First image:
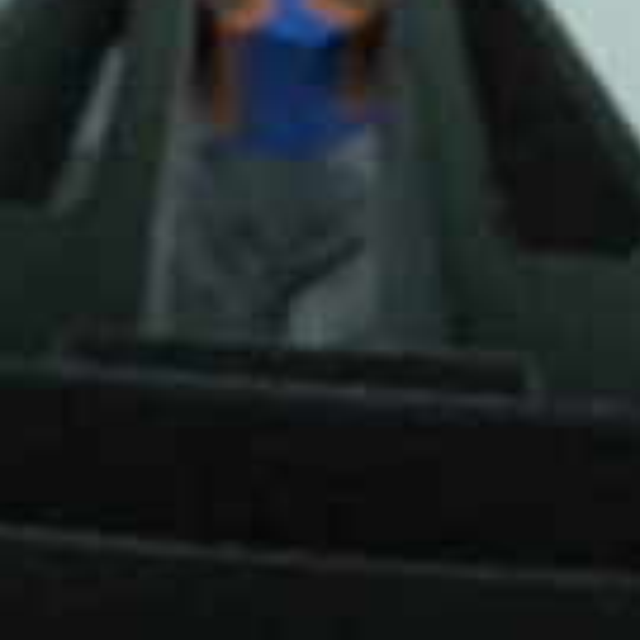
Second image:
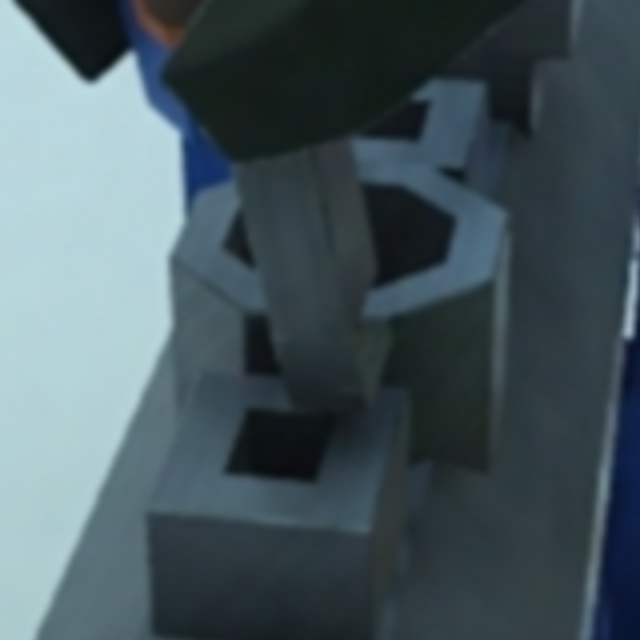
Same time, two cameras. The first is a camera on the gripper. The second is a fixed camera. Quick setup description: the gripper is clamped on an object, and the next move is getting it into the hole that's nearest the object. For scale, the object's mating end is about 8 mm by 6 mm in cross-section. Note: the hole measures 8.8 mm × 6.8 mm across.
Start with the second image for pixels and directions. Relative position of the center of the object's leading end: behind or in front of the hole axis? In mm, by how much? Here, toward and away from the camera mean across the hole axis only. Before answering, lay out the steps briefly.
The second image: lower end at x=341, y=376, hole at x=280, y=444
The first image: lower end at x=267, y=240, hole at x=250, y=168
Let g be the gap along the axis, d the offset away from the second image's camera, and s the offset to the right in the second image
s ≈ 4.5 mm
In the second image it looks 4.9 mm out along the axis: 0.83 g + 0.56 d - 0.01 s = 4.9
In the first image it looks -6.5 mm out along the axis: 0.34 g - 0.6 d - 0.73 s = -6.5
Solving: g = 1.7 mm, d = 6.3 mm
Answer: Behind, 6.3 mm
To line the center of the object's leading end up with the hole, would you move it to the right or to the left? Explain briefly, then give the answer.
Lower end at x=341, y=376, hole at x=280, y=444
Gap along the axis ≈ 1.7 mm
Pushed straight in, it lands at x=341, y=395
Its miss has a component of 62.2 px to the right
Scale that way ≈ 13.82 px/mm
Offset = 62.2 / 13.82 = 4.5 mm
Answer: Left
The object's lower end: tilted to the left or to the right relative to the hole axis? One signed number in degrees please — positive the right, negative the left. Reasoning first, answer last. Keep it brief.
Lower end at x=341, y=376
10 mm back along its center line: x=318, y=270
If it were straight, that would be at x=341, y=257
The difference has a component of 23.1 px to the left
At about 14.19 px/mm, that's 23.1 / 14.19 = 1.6 mm
Its top leans asin(1.6 / 10) = 9° that way, so its lower end points to the right
Answer: 9
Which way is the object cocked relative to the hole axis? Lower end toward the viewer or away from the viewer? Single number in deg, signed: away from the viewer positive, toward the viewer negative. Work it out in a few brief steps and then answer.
If it were straight, the object would be seen about 57° from end-on
It's seen about 50° from end-on
Its top leans 57 - 50 = 7° toward the viewer, so its lower end points away from the viewer
Answer: 7
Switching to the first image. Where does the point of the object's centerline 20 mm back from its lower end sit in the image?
x=277, y=119
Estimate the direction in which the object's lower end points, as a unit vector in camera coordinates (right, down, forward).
[-0.05, 0.57, 0.82]
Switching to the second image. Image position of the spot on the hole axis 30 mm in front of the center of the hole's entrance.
x=271, y=59
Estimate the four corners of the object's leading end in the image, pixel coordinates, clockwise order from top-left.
x=315, y=339, x=393, y=341, x=369, y=414, x=289, y=411
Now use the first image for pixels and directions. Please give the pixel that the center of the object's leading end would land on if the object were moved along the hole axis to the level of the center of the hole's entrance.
x=267, y=245
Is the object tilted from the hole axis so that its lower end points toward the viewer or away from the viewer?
Toward
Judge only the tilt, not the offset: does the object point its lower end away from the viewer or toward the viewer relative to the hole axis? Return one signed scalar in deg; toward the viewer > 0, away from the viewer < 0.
12
